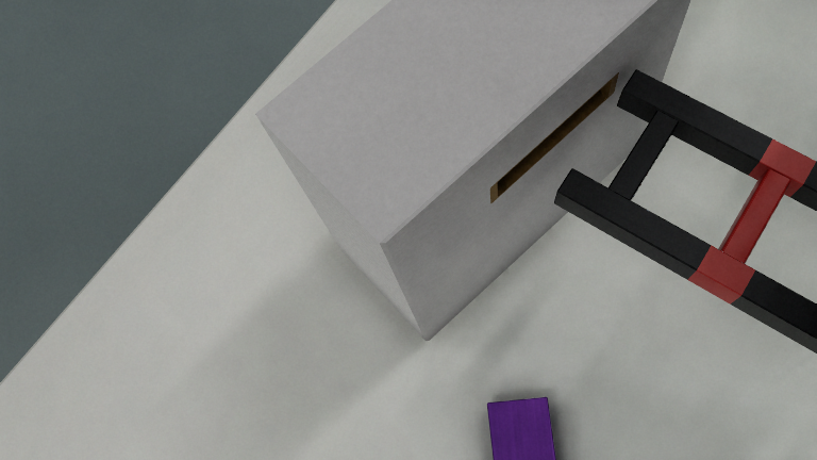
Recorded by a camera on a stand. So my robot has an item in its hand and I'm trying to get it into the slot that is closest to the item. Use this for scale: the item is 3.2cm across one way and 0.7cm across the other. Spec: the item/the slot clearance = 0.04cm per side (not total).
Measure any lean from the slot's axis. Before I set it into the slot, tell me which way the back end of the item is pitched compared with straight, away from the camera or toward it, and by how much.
Away from the camera by 8°
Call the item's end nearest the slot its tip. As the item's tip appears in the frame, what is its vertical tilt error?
Tip tilted down
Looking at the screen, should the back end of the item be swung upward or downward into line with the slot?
downward
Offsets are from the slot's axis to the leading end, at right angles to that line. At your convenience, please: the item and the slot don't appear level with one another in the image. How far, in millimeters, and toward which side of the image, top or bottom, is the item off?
Toward the top, 5.7 mm
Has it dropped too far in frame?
No
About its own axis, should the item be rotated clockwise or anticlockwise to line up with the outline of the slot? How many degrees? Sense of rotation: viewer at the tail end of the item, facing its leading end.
1° anticlockwise
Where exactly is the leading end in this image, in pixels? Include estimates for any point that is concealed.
[594, 135]
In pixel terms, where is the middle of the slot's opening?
[554, 138]
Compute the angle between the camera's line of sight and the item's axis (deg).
84
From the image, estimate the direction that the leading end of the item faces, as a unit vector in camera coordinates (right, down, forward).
[-0.83, -0.51, 0.24]
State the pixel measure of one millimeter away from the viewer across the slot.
1.3
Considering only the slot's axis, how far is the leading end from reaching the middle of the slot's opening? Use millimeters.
5.6 mm
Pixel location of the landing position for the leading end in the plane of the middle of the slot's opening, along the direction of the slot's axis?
[574, 118]
